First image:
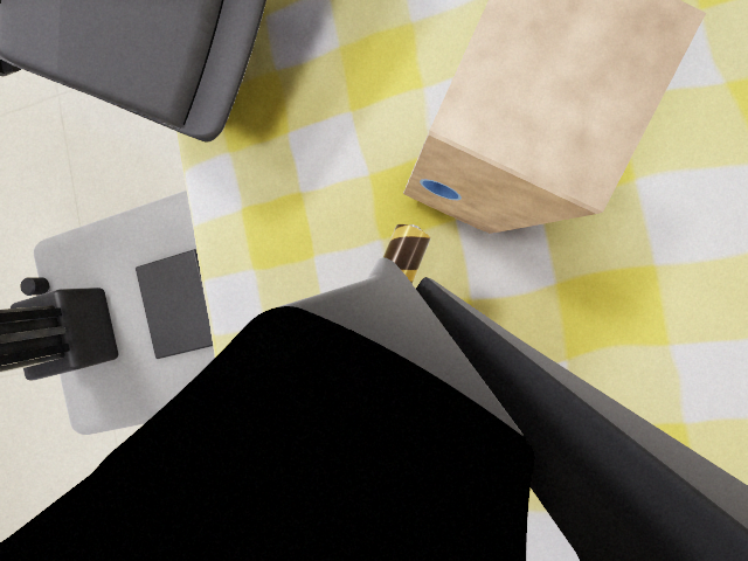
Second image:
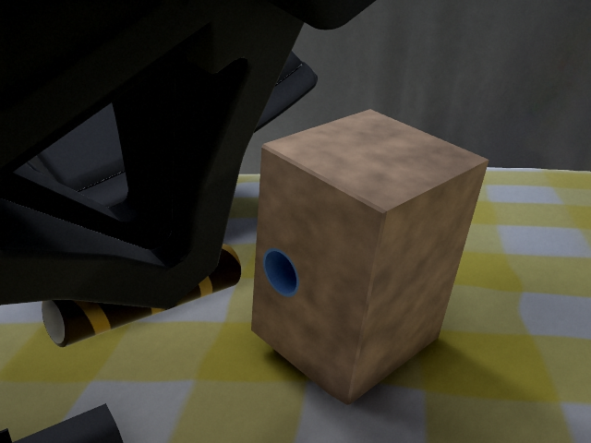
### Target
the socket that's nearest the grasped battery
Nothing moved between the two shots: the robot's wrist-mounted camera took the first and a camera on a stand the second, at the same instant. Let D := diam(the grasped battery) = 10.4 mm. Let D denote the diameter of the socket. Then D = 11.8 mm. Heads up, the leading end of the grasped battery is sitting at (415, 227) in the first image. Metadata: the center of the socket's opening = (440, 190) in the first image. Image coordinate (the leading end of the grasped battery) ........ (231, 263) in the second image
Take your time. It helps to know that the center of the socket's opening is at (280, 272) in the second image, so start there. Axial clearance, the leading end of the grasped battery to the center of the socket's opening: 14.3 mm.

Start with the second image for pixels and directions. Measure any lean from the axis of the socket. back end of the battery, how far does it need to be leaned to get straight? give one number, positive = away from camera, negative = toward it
+8.1°
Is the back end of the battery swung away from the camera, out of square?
No
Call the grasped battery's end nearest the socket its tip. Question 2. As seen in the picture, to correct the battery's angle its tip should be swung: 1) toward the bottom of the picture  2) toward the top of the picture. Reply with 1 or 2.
2
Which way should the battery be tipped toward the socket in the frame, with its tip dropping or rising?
rising
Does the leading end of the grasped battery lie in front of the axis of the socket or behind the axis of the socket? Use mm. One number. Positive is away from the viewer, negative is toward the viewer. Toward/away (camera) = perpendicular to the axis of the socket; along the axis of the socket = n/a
-4
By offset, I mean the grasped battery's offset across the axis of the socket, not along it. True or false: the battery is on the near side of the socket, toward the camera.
True
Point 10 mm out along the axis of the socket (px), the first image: (426, 220)
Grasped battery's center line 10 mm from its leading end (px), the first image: (401, 260)
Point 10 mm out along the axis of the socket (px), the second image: (251, 287)
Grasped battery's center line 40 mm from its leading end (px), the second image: (74, 314)
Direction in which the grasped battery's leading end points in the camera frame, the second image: [0.67, -0.19, 0.72]
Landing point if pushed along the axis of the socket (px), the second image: (275, 242)
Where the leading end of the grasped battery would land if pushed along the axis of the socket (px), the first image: (437, 179)
